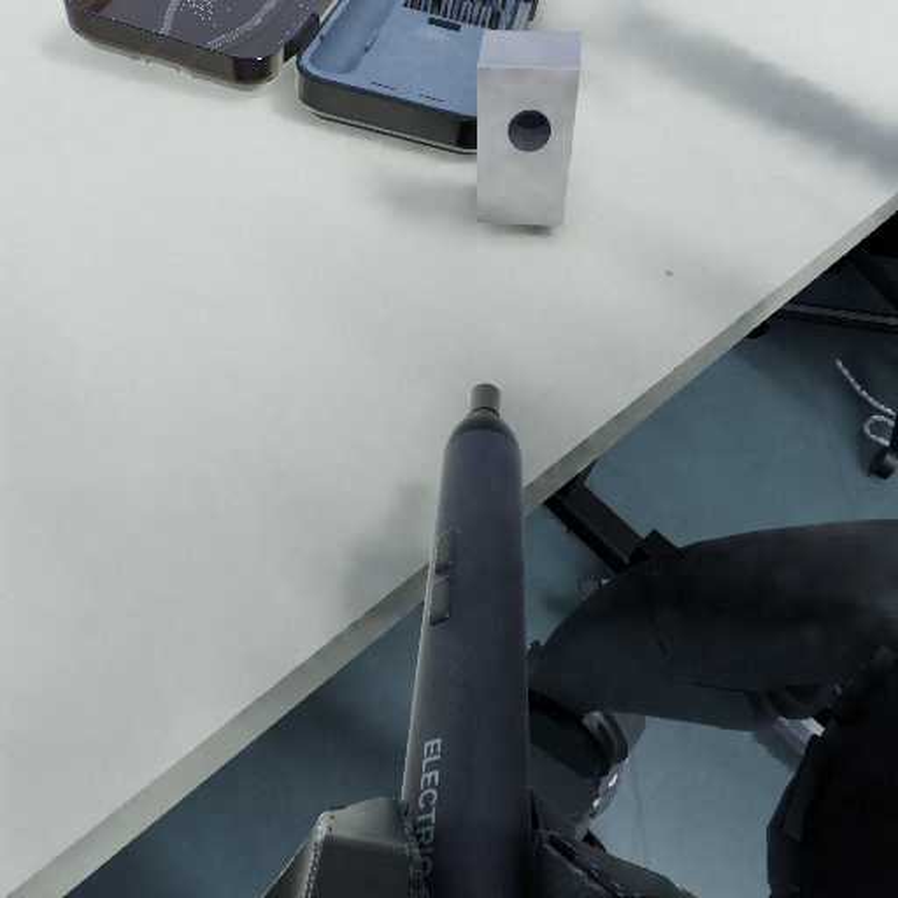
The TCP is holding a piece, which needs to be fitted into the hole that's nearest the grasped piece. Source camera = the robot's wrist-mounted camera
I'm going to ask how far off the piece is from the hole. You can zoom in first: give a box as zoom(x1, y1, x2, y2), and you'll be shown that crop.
zoom(240, 30, 800, 590)
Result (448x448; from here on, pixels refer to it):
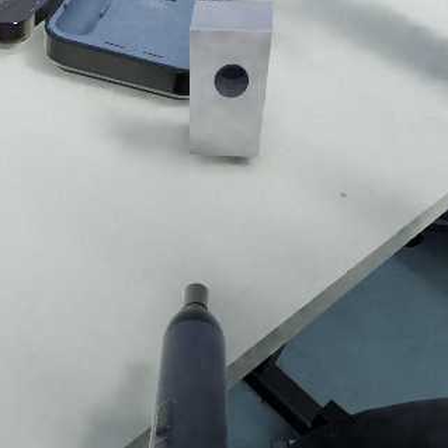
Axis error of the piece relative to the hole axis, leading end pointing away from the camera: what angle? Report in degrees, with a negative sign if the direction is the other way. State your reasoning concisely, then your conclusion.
If it were straight, the piece would be seen about 47° from end-on
It's seen about 33° from end-on
Its rear end leans 47 - 33 = 14° toward the camera, so its leading end points away from the camera
Final answer: 14
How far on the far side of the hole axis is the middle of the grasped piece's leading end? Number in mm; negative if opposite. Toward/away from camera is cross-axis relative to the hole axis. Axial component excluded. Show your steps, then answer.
Leading end at (196, 293), hole at (231, 81)
Gap along the axis ≈ 105.7 mm
Pushed straight in, it lands at (217, 99)
Its miss has a component of 18.8 px away from the camera
Scale that way ≈ 2.43 px/mm
Offset = 18.8 / 2.43 = 7.7 mm
Final answer: 7.7
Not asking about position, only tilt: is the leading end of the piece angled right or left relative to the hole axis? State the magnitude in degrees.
Left, 2 deg
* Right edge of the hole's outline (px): (248, 82)
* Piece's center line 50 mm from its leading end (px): (190, 417)
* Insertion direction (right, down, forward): [0.11, -0.78, 0.62]
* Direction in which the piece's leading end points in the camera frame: [0.07, -0.60, 0.80]
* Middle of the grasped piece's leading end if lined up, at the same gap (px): (214, 275)
